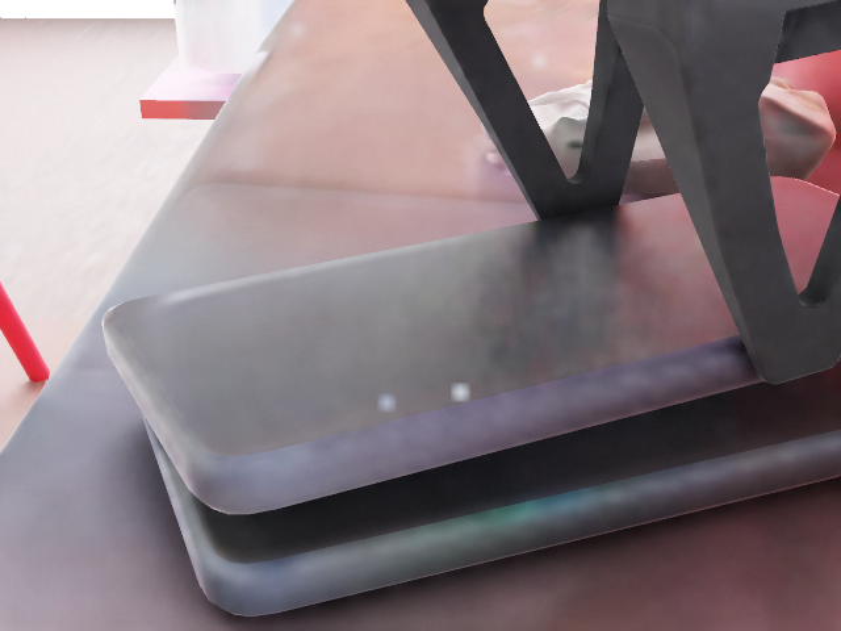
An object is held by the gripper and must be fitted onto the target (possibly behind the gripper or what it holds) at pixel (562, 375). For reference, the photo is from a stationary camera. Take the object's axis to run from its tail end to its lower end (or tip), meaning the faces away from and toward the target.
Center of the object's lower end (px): (548, 335)
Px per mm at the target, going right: 4.8
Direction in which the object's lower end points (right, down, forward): [0.08, 0.92, 0.38]
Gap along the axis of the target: 12.6 mm
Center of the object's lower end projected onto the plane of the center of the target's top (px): (546, 389)
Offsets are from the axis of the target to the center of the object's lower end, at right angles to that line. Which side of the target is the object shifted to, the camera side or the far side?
The camera side, 6.0 mm.
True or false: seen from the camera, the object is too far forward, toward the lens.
True
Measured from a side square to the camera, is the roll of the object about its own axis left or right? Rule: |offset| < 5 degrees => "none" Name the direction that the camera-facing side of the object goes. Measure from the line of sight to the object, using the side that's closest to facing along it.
Right
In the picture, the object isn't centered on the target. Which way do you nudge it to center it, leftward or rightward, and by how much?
Rightward, 3.2 mm
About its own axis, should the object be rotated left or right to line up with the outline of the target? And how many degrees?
0 degrees
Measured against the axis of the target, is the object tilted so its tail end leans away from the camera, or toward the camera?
Away
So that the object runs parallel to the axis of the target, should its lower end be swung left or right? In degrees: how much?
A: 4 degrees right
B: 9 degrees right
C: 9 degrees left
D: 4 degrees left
D
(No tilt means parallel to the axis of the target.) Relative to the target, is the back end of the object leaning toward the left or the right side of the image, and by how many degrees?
Toward the left side, 4 degrees
